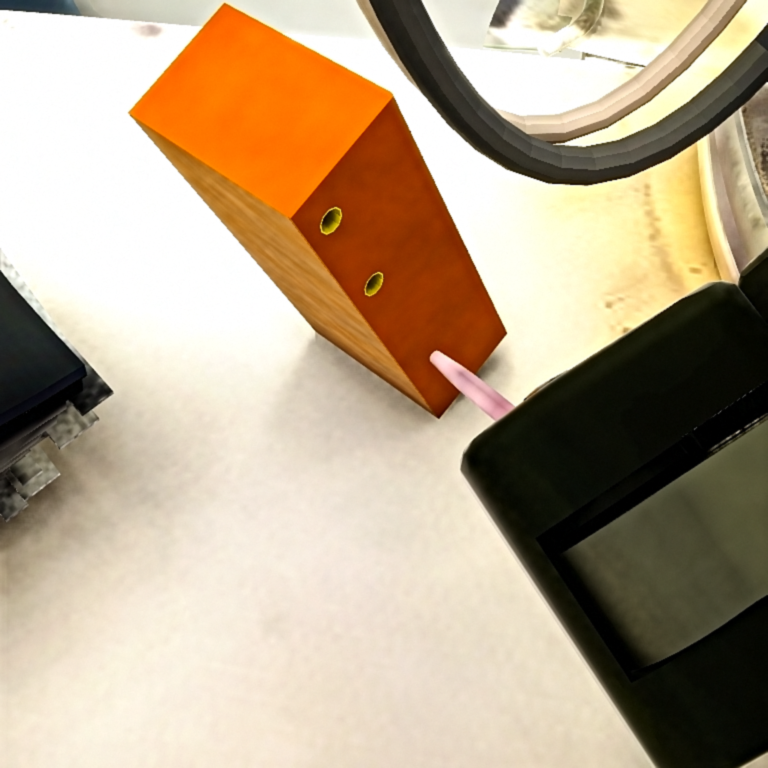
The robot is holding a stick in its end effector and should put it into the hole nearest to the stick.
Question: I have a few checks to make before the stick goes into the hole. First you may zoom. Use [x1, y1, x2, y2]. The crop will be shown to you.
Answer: [250, 200, 540, 490]
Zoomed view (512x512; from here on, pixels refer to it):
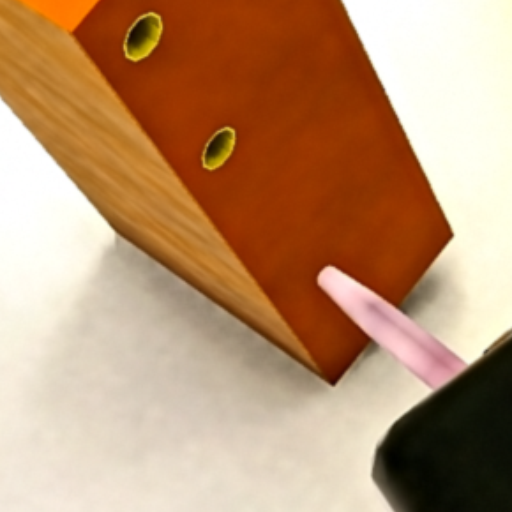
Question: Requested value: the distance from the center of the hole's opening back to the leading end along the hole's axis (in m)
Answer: 0.0219
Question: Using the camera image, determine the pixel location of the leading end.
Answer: x=326, y=275
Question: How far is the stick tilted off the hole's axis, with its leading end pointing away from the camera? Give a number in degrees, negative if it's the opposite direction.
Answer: 9
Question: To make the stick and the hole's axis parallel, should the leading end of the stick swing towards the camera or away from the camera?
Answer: Towards
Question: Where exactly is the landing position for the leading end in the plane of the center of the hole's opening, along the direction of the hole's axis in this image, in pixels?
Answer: x=184, y=179
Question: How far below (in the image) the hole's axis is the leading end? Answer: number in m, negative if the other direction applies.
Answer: 0.0052
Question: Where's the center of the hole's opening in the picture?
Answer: x=219, y=148
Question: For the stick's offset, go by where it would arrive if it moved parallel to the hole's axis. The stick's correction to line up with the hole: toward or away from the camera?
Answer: Away
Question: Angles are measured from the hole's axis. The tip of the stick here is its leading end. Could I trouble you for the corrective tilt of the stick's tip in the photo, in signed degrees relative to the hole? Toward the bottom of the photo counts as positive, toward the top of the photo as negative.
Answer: +4°
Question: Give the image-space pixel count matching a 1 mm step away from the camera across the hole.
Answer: 4.5
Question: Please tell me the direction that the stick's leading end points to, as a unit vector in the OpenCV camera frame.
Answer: [-0.60, -0.53, 0.60]
